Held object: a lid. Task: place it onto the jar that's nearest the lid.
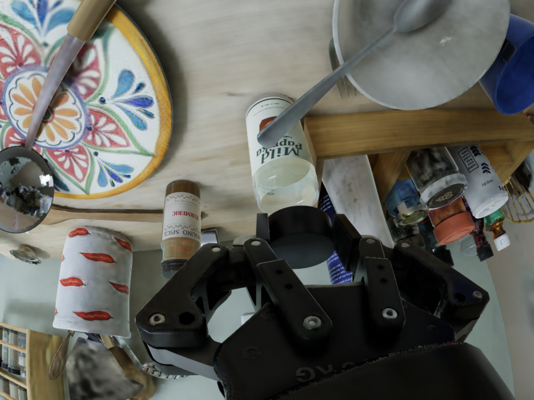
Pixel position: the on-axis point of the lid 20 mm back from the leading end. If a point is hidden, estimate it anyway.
(299, 252)
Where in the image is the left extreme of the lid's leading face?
(263, 232)
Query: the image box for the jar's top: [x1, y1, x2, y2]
[257, 182, 319, 216]
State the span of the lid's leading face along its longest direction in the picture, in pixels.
69 px
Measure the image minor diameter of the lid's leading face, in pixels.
40 px
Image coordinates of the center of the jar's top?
(288, 201)
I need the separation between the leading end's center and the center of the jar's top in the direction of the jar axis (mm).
15.7 mm
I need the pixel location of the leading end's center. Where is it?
(296, 227)
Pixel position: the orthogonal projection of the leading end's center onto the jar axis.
(292, 221)
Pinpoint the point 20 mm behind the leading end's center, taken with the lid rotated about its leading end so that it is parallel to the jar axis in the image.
(301, 254)
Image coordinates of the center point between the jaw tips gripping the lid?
(299, 225)
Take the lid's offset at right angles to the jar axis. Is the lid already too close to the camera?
No
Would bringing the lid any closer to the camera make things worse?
No
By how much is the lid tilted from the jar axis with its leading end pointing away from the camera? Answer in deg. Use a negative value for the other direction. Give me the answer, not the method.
11.4
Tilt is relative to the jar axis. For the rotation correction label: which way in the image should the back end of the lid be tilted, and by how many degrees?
Right, 3.6°
